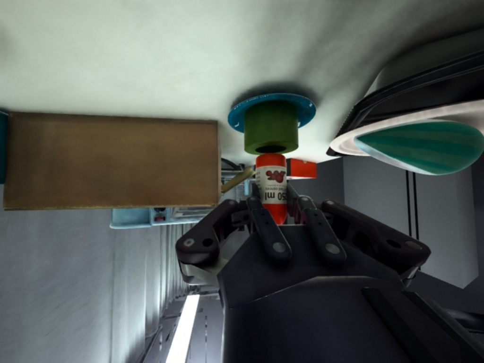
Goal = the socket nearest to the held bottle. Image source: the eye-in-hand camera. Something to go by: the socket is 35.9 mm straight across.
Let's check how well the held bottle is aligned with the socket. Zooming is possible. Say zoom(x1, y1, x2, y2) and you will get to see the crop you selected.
zoom(220, 130, 320, 230)
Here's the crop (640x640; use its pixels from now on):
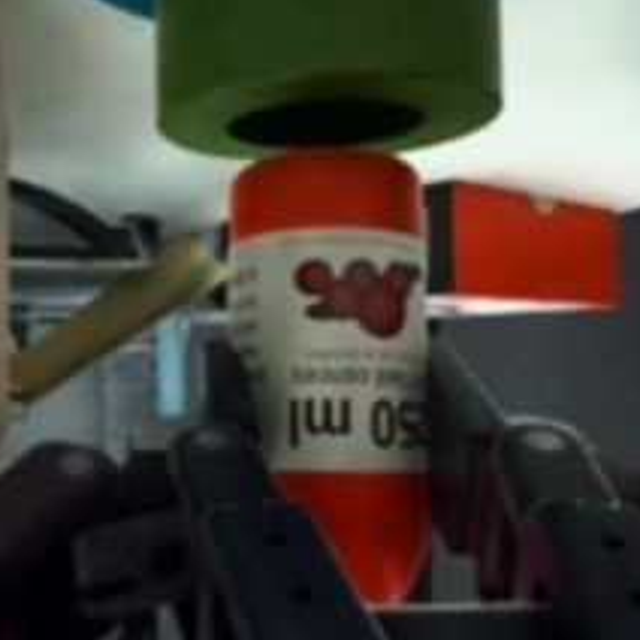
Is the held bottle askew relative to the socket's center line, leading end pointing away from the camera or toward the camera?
away
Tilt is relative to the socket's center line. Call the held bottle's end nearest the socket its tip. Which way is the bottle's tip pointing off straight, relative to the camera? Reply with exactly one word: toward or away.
away
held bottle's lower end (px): (323, 171)
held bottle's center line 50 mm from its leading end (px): (326, 452)
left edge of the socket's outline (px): (225, 132)
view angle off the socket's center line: 75.9°
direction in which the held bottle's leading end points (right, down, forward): [0.02, -0.99, 0.13]
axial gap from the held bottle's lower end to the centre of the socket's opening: 8.7 mm
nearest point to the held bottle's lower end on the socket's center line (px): (324, 173)
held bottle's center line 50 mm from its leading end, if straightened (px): (328, 450)
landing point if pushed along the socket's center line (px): (323, 123)
